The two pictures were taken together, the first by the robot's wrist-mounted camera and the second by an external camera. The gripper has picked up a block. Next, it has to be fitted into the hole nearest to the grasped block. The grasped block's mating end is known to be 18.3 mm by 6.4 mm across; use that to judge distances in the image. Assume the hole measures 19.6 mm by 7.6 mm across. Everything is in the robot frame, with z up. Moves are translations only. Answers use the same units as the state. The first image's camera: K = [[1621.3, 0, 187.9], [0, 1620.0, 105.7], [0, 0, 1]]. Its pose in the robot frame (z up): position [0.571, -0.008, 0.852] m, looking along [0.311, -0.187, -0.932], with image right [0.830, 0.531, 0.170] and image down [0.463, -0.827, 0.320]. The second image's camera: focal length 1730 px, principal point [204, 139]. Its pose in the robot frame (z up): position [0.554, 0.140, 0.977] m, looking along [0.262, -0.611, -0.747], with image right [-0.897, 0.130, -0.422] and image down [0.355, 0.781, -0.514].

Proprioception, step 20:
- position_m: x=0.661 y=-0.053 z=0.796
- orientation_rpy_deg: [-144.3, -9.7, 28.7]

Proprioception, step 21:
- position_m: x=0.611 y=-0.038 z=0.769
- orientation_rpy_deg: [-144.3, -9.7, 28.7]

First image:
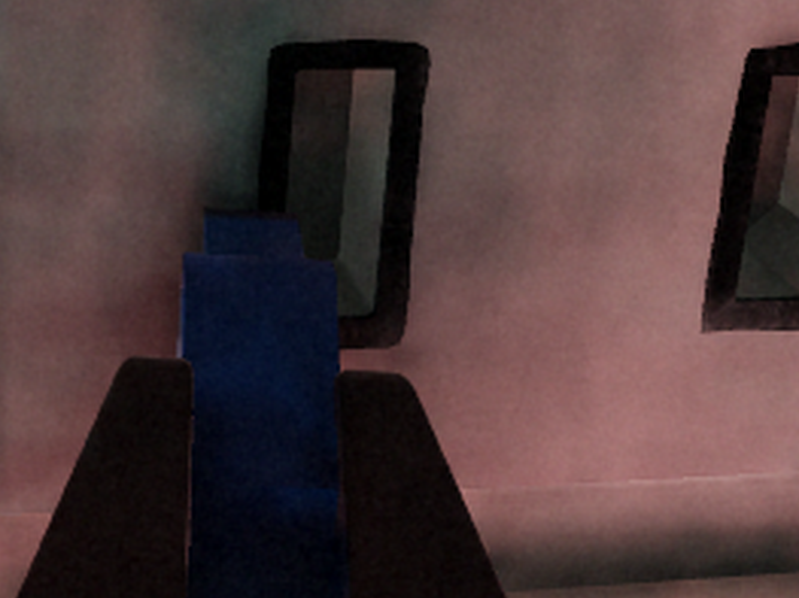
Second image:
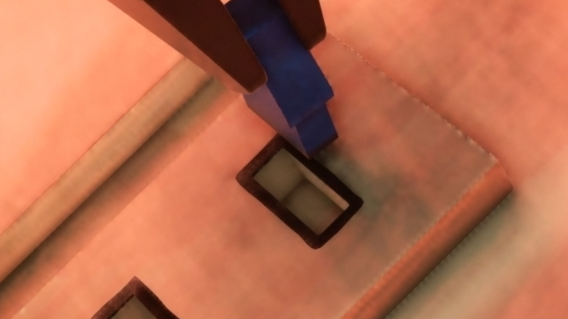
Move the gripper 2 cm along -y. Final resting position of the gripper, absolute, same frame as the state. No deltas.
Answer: x=0.611 y=-0.058 z=0.769

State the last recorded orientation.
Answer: [-144.3, -9.7, 28.7]
